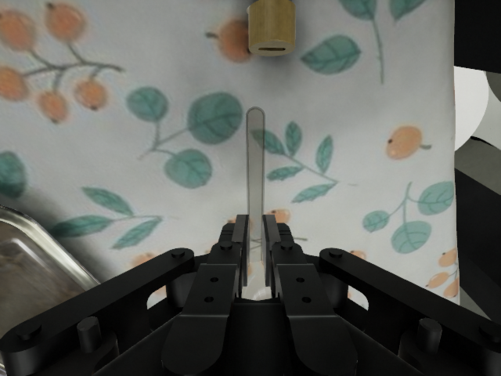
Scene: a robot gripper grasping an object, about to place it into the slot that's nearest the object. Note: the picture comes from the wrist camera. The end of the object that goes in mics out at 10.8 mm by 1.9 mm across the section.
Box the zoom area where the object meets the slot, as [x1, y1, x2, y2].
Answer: [140, 20, 320, 200]
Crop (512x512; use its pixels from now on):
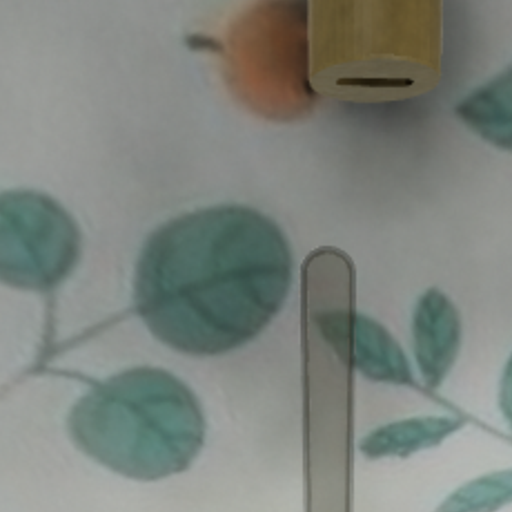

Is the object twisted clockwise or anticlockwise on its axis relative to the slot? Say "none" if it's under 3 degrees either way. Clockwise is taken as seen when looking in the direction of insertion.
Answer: clockwise

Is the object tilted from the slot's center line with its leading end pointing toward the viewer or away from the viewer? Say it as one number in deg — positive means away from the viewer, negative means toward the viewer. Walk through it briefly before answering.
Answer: If it were straight, the object would be seen about 83° from end-on
It's seen about 88° from end-on
Its tail end leans 88 - 83 = 5° away from the viewer, so its leading end points toward the viewer
Answer: -5

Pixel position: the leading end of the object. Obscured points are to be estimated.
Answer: [328, 245]

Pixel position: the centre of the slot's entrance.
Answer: [374, 82]

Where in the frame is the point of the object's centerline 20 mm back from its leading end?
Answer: [327, 359]

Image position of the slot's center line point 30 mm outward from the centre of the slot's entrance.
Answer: [373, 264]

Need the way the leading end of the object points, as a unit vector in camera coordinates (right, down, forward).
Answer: [0.00, -0.97, -0.24]

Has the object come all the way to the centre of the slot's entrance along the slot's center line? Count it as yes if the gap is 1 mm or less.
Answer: no

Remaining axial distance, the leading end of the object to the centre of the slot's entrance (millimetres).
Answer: 26.5 mm

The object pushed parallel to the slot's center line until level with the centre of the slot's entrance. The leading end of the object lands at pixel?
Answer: [327, 87]

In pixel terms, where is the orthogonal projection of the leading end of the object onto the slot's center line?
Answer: [373, 243]
